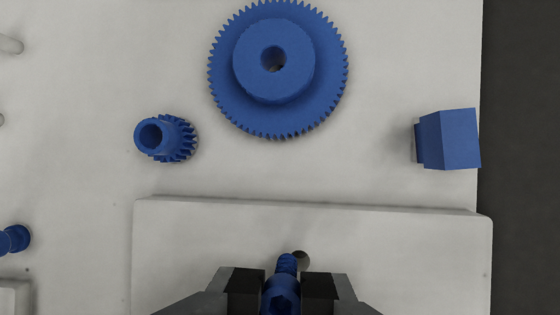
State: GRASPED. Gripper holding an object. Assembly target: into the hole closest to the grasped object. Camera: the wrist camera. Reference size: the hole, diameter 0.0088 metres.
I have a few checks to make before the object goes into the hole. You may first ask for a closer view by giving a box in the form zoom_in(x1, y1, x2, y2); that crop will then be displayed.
zoom_in(230, 215, 330, 315)
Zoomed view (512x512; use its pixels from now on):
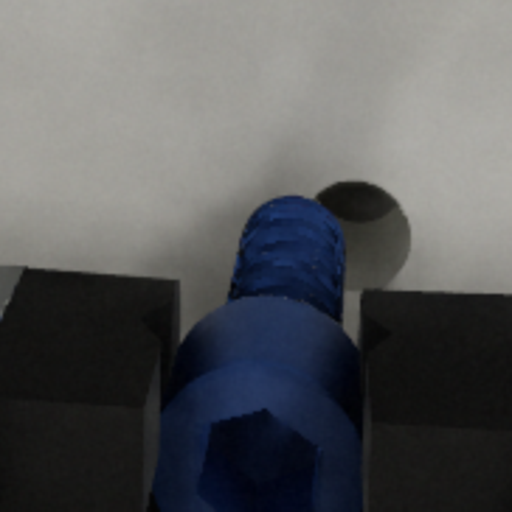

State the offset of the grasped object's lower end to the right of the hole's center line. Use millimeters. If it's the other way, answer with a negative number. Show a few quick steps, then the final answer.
Leading end at (293, 242), hole at (354, 236)
Gap along the axis ≈ 4.4 mm
Pushed straight in, it lands at (297, 220)
Its miss has a component of 59.2 px left
Scale that way ≈ 12.28 px/mm
Offset = 59.2 / 12.28 = 4.8 mm
So: -4.8

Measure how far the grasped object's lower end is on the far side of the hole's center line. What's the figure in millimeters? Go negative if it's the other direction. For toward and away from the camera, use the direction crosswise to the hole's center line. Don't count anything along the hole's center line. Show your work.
Leading end at (293, 242), hole at (354, 236)
Gap along the axis ≈ 4.4 mm
Pushed straight in, it lands at (297, 220)
Its miss has a component of 7.3 px to the near side
Scale that way ≈ 12.1 px/mm
Offset = 7.3 / 12.1 = 0.6 mm
So: -0.6

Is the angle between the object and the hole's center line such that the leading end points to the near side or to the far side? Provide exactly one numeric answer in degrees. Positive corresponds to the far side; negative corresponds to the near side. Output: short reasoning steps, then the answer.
If it were straight, the object would be seen about 23° from end-on
It's seen about 25° from end-on
Its rear end leans 25 - 23 = 2° to the far side, so its leading end points to the near side
So: -2
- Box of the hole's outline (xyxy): [301, 182, 408, 290]
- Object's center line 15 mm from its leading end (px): (276, 343)
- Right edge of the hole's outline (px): (409, 244)
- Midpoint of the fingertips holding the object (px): (268, 378)
